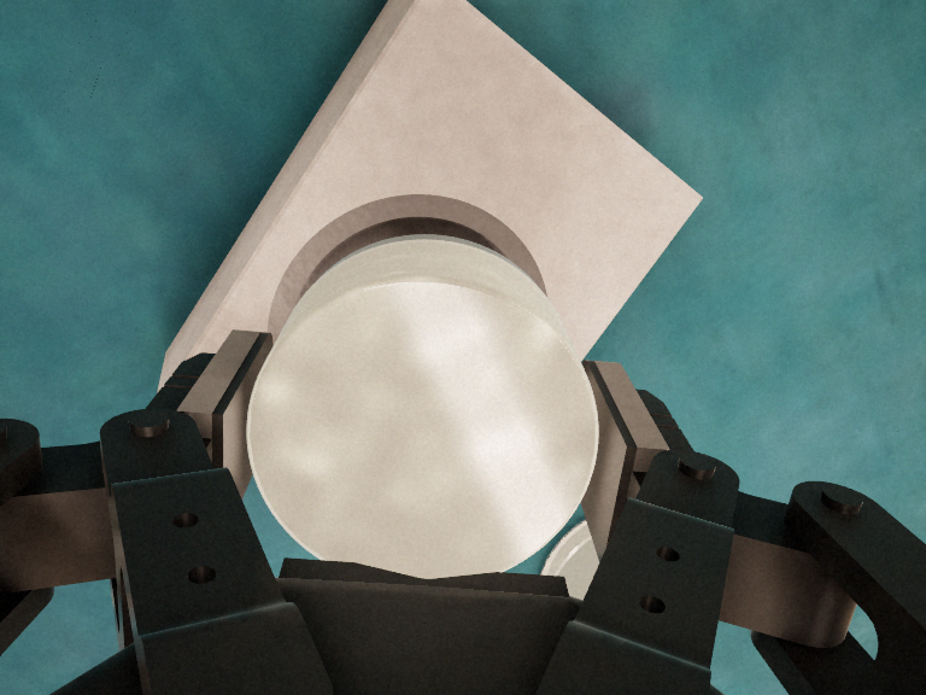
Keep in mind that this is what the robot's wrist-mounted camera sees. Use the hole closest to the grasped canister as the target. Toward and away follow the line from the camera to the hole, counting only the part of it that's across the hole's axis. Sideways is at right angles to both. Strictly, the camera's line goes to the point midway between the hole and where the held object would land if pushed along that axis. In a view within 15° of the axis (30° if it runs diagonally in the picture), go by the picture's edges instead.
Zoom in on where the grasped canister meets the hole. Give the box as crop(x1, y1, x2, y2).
crop(140, 130, 620, 610)
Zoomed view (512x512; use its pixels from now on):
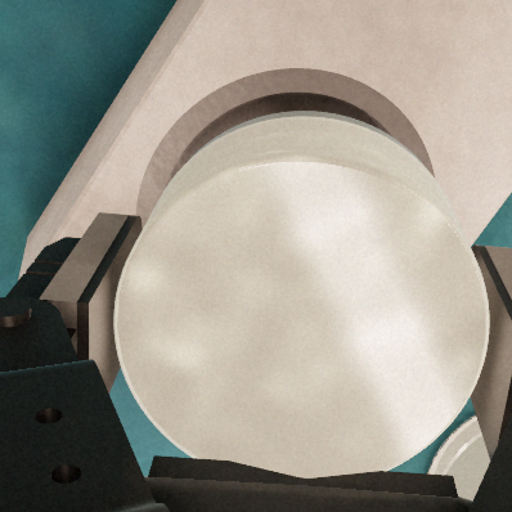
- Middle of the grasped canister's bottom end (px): [305, 259]
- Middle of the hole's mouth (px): [292, 220]
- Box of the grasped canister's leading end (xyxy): [154, 111, 455, 389]
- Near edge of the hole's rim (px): [232, 108]
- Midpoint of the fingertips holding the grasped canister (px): [303, 284]
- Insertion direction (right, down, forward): [-0.25, -0.37, 0.89]
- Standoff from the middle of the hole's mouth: 32 mm
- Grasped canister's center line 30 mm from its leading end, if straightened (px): [346, 337]
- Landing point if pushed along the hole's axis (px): [274, 201]
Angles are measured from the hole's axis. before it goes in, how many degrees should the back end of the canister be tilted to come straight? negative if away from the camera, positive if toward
-7.0°
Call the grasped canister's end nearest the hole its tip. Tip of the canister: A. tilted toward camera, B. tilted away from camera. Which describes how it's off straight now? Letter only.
B
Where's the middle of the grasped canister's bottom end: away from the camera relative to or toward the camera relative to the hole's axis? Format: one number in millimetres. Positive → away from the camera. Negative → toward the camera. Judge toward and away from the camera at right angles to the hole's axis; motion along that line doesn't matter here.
-6
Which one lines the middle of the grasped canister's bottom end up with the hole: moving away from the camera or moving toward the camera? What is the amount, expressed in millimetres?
Away, 6 mm
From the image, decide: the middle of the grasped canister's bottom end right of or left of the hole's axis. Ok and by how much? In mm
Left, 1 mm
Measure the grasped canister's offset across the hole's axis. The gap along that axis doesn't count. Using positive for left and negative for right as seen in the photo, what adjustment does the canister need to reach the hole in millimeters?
-1 mm
